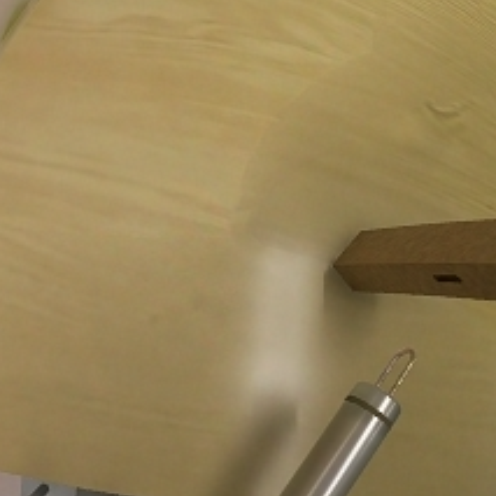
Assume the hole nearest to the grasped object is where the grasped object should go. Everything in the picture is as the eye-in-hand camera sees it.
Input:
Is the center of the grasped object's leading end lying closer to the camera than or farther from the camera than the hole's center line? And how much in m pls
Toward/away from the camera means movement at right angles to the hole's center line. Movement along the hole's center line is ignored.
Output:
0.0065 m farther
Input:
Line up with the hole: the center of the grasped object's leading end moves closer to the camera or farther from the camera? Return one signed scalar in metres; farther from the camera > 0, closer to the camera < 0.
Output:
-0.0065
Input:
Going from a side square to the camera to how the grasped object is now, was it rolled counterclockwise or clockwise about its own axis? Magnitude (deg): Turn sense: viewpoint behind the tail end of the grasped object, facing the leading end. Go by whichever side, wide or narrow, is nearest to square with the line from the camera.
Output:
Unclear from this view: probably between 54 degrees clockwise and 22 degrees clockwise. I'd look again from closer, or from another side.
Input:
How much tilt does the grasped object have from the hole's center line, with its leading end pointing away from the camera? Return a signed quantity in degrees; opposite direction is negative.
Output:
-3
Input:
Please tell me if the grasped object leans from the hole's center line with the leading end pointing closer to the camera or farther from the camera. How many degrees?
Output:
3 degrees closer
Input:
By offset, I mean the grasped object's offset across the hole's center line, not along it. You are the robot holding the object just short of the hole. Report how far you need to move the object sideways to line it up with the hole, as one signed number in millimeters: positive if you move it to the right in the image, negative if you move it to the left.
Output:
-3.4 mm
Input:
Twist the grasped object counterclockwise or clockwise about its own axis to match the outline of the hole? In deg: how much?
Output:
Unclear from this view: probably between 10 degrees clockwise and 23 degrees counterclockwise. I'd look again from closer, or from another side.
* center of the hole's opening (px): (447, 278)
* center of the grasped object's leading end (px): (410, 348)
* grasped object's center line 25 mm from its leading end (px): (373, 405)
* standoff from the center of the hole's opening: 0.0297 m
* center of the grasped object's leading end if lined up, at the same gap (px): (407, 337)
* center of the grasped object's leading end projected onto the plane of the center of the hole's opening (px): (449, 291)
